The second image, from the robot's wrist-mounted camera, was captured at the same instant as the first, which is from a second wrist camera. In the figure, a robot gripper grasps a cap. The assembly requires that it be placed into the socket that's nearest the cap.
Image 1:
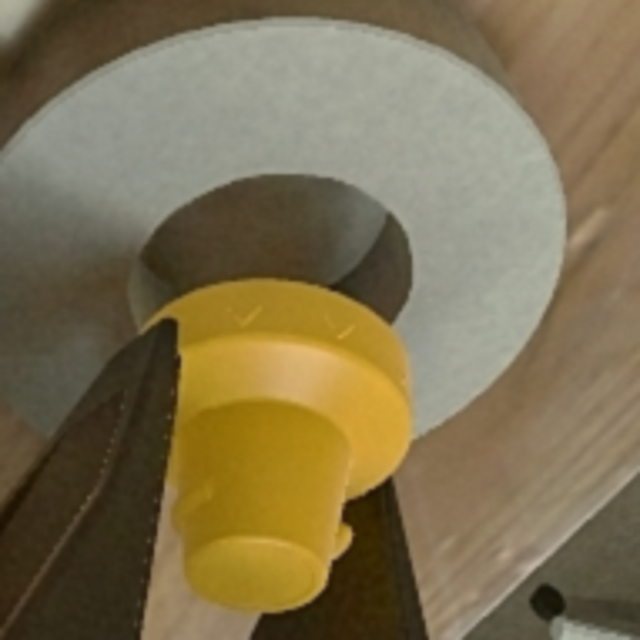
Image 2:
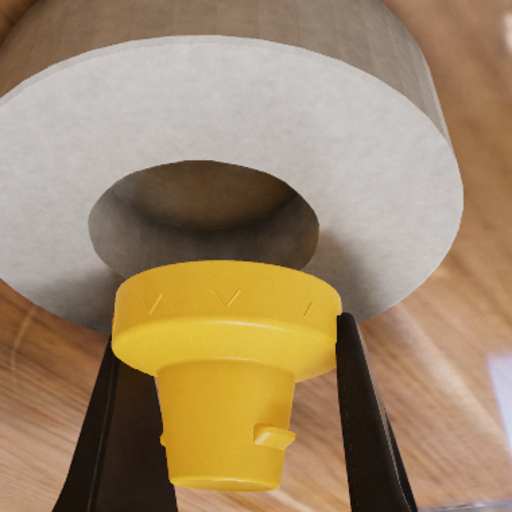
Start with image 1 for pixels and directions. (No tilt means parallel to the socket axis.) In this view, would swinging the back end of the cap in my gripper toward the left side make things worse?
Yes

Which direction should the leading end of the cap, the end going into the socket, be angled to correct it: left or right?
left

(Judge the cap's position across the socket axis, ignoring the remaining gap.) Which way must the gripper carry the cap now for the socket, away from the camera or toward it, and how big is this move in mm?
Toward the camera, 6 mm.

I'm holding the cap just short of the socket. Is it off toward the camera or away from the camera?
It's off away from the camera.

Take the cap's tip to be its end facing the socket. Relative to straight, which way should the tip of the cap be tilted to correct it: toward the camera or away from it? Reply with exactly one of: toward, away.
away

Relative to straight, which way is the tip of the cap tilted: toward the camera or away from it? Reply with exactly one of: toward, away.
toward
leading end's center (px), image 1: [271, 374]
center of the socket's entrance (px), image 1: [274, 288]
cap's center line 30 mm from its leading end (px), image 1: [255, 573]
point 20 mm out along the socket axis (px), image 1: [291, 389]
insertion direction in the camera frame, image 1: [-0.16, -0.53, 0.83]
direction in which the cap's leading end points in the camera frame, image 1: [0.02, -0.60, 0.80]
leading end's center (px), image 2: [226, 303]
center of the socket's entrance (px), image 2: [202, 238]
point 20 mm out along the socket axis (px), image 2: [199, 333]
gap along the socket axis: 11 mm
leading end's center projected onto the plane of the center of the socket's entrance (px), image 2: [227, 252]
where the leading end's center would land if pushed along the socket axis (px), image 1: [262, 318]
